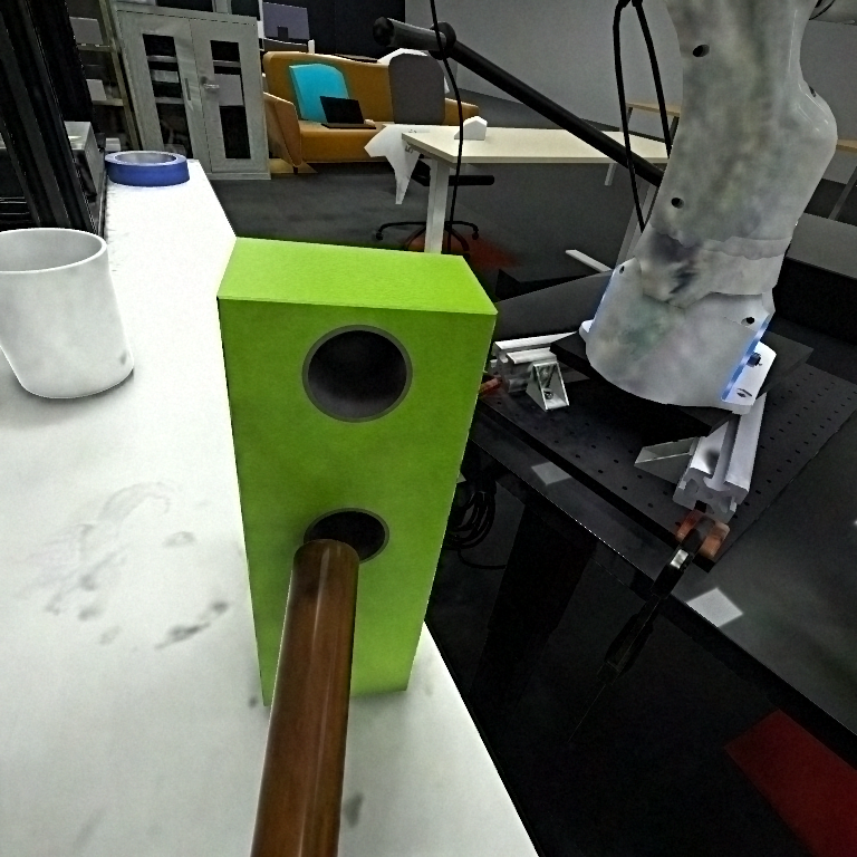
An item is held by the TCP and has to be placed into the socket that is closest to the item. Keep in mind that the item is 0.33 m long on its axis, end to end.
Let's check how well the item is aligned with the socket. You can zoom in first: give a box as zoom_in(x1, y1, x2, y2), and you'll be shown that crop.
zoom_in(180, 477, 560, 857)
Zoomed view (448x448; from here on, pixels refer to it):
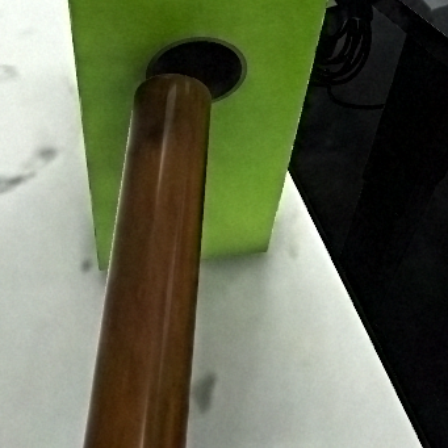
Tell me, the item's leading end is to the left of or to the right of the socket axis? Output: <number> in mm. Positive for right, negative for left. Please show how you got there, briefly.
Leading end at (174, 88), socket at (197, 73)
Gap along the axis ≈ 4.4 mm
Pushed straight in, it lands at (173, 72)
Its miss has a component of 23.3 px left
Scale that way ≈ 4.62 px/mm
Offset = 23.3 / 4.62 = 5.0 mm
Answer: -5.0
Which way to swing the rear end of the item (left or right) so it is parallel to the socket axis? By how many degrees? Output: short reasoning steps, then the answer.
Leading end at (174, 88)
50 mm back along its center line: (142, 375)
If it were straight, that would be at (181, 357)
The difference has a component of 42.1 px left
At about 6.8 px/mm, that's 42.1 / 6.8 = 6.2 mm
Its rear end leans asin(6.2 / 50) = 7° that way, so its leading end points right
Answer: 7 deg right
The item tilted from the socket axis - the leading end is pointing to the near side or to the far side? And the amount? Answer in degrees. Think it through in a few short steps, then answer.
If it were straight, the item would be seen about 51° from end-on
It's seen about 61° from end-on
Its rear end leans 61 - 51 = 10° to the far side, so its leading end points to the near side
Answer: 10 deg to the near side
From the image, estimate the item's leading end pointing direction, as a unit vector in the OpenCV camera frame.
[-0.04, -0.73, 0.68]
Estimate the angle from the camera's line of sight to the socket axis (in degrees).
50
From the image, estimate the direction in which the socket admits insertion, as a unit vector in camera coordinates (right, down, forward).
[-0.17, -0.61, 0.77]
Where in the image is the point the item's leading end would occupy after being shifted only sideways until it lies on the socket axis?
(198, 89)
